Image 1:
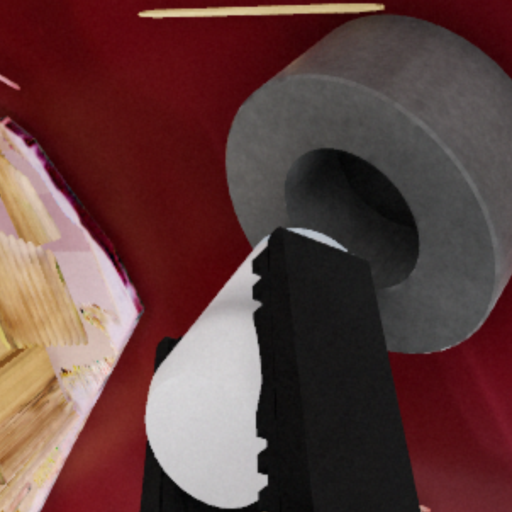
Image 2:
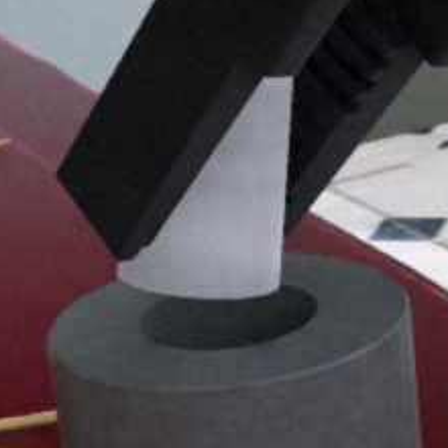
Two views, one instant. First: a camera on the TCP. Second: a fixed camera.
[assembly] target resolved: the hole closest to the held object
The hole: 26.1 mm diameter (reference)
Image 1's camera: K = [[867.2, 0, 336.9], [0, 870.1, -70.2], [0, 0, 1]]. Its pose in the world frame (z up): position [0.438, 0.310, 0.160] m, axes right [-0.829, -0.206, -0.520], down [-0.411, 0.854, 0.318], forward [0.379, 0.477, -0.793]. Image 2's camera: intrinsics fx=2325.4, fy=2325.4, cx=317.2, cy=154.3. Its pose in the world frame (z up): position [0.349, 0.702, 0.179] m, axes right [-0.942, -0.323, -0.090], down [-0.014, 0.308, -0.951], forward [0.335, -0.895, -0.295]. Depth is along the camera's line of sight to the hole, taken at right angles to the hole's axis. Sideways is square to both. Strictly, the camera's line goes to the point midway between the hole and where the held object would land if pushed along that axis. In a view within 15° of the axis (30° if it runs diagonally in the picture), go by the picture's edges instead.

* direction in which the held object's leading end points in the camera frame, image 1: [0.37, -0.21, 0.91]
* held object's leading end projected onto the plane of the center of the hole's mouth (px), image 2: (205, 339)
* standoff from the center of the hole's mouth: 9.0 mm
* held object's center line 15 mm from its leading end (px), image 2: (206, 171)
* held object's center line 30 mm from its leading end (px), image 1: (215, 430)
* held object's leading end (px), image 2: (198, 278)
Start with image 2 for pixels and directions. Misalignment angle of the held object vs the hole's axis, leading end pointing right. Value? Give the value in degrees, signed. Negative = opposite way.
-10.6
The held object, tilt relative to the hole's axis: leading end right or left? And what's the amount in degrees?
left, 10.6 degrees
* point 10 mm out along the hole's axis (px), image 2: (220, 248)
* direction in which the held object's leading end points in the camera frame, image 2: [-0.09, 0.98, 0.17]
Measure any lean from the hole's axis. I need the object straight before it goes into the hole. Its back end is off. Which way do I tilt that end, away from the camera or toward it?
Toward the camera.
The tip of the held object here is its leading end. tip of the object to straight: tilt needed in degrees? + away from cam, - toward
+6.8°
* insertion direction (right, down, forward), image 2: [0.09, 0.95, 0.30]
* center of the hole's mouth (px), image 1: (348, 219)
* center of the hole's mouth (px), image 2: (228, 314)
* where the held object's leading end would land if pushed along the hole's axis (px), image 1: (337, 258)
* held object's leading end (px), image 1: (308, 293)
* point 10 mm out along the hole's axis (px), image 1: (315, 257)
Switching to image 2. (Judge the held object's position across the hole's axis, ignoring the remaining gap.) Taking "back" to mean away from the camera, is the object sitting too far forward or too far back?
too far forward
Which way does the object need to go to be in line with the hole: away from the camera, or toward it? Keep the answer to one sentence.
It needs to go away from the camera.
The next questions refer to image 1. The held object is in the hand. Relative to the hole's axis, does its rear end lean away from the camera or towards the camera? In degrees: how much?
towards, 12.0 degrees
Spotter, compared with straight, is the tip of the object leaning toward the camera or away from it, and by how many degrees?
Away from the camera, 12.0°
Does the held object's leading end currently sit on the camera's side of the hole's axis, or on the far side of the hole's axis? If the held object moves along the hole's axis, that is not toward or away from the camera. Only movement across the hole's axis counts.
far side
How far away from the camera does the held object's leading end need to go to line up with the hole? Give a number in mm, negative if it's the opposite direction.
-8.9
